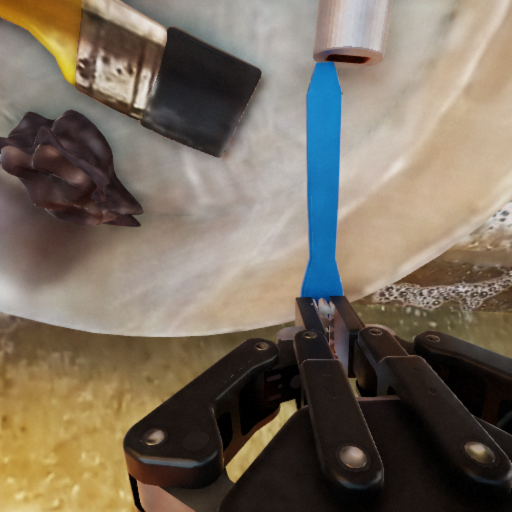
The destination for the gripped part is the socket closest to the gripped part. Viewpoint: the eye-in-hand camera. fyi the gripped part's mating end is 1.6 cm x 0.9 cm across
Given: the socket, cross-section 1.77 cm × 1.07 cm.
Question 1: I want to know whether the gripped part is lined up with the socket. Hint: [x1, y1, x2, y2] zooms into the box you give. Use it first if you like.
[190, 40, 380, 230]
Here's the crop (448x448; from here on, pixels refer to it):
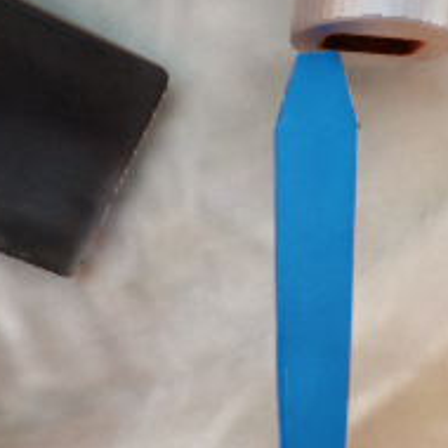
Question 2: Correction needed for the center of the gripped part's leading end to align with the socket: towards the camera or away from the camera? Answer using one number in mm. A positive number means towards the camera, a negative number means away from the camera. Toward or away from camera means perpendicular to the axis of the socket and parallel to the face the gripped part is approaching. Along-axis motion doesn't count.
0
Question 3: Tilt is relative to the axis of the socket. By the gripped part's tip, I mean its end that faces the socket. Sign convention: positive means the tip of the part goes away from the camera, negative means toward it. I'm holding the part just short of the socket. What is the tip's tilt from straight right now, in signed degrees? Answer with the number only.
3
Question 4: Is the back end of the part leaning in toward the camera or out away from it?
toward
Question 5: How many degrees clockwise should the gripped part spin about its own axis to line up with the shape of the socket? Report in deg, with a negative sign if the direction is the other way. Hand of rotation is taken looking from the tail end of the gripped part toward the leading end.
7
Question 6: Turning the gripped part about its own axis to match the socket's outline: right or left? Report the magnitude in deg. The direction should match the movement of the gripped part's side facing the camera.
Right, 7 degrees
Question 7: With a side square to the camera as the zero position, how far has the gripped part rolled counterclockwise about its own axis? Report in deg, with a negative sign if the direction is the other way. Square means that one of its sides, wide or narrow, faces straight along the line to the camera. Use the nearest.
-5
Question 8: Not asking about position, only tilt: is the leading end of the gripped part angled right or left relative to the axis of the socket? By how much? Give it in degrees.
Left, 7 degrees
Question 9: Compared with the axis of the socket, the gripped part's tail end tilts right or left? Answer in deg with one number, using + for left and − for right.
-7
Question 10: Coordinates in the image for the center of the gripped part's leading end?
(316, 56)
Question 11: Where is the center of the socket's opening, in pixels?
(370, 44)
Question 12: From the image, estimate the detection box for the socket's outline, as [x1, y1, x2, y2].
[317, 32, 427, 56]
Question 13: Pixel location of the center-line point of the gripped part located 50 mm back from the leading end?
(313, 327)
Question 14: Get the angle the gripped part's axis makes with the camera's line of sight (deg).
73 degrees
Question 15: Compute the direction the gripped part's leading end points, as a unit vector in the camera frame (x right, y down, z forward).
[-0.03, -0.98, -0.21]
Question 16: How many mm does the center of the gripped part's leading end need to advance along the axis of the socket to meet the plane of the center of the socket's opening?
2 mm
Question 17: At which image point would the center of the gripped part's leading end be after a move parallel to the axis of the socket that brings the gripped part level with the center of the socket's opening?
(317, 44)
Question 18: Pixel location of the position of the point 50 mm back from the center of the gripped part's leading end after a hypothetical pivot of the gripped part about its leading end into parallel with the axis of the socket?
(285, 326)
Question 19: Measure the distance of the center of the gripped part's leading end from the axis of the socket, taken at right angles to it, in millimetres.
10 mm
